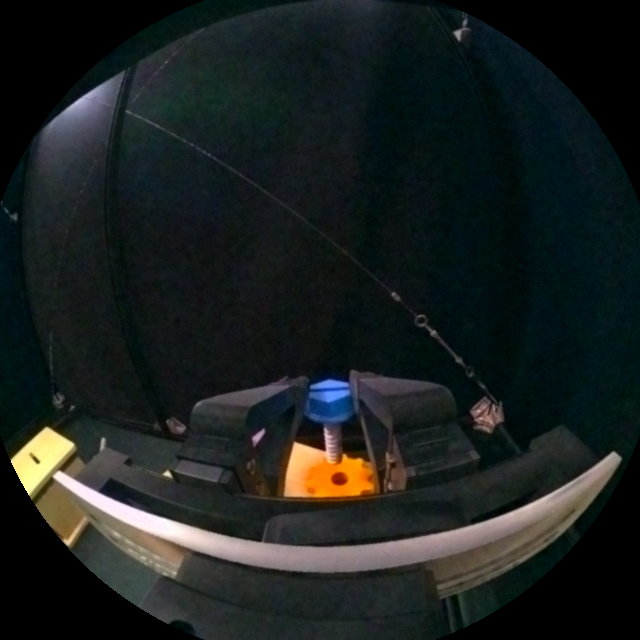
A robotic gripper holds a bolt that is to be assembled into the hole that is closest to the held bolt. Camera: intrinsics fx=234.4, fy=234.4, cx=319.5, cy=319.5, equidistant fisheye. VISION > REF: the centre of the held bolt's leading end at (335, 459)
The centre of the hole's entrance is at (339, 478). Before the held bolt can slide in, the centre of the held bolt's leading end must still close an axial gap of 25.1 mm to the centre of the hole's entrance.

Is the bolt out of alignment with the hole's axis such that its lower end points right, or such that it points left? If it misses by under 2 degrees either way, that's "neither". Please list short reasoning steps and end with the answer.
Lower end at (335, 459)
50 mm back along its center line: (330, 402)
If it were straight, that would be at (329, 406)
The difference has a component of 2.2 px right
At about 1.69 px/mm, that's 2.2 / 1.69 = 1.3 mm
Its back end leans asin(1.3 / 50) = 1° that way, so its lower end points left
=> neither
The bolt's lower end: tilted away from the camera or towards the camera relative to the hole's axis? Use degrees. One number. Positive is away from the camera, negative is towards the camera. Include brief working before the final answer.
If it were straight, the bolt would be seen about 39° from end-on
It's seen about 44° from end-on
Its back end leans 44 - 39 = 5° away from the camera, so its lower end points towards the camera
=> -5
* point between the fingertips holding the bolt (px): (329, 379)
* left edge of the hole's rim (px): (331, 479)
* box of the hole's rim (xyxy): [331, 472, 348, 485]
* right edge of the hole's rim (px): (348, 477)
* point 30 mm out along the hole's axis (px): (337, 455)
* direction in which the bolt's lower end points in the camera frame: [0.08, 0.98, 0.20]
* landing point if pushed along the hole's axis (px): (337, 478)
